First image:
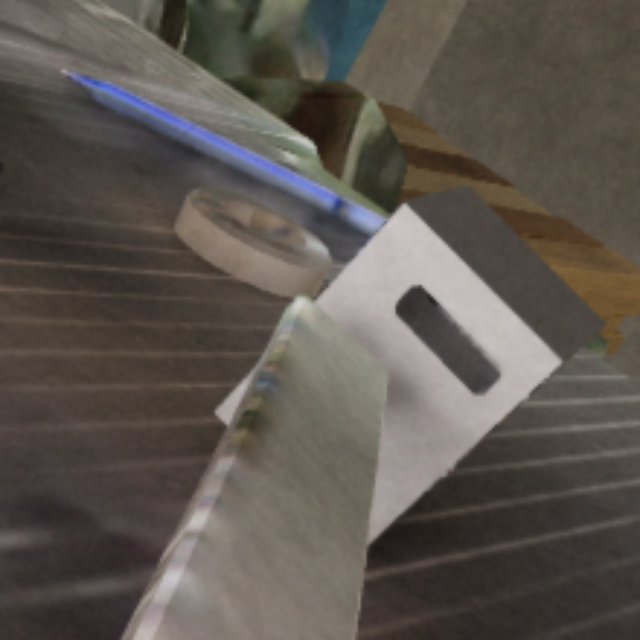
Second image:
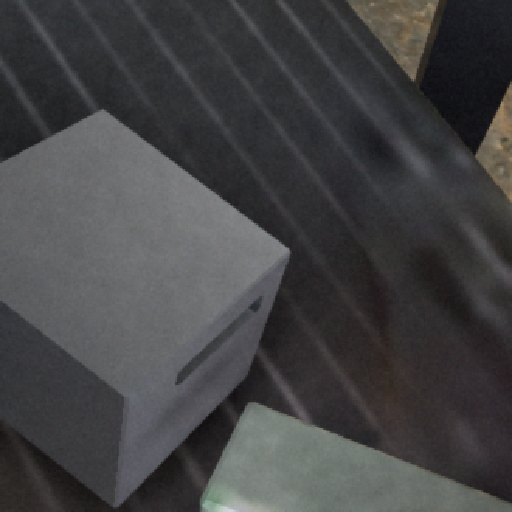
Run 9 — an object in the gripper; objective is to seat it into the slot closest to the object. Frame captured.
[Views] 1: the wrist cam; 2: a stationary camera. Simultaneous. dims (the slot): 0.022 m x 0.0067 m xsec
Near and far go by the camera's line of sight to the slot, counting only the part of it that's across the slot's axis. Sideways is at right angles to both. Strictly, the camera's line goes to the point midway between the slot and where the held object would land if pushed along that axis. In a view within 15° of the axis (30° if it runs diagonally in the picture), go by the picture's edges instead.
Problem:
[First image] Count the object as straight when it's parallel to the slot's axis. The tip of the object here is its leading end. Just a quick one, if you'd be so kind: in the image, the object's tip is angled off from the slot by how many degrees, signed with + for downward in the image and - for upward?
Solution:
-11°

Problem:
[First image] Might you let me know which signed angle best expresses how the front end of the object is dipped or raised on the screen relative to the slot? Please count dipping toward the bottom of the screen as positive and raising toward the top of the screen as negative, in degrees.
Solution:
-11°

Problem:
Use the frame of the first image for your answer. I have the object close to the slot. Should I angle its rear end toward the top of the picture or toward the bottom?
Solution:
Top

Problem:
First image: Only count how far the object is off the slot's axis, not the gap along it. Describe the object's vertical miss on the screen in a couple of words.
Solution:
Too far up

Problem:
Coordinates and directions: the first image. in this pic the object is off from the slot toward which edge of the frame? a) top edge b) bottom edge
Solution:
a

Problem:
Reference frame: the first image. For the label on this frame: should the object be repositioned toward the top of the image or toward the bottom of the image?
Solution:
Bottom

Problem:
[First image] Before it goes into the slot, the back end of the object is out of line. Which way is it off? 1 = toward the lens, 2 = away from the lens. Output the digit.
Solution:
1

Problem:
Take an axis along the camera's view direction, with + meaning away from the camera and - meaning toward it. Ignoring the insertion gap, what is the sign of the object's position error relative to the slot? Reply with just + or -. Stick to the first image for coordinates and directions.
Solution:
+

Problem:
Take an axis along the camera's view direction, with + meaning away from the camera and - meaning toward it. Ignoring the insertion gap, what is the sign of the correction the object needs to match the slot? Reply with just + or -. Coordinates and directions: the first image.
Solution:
-

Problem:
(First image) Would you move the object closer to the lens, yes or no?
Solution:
Yes
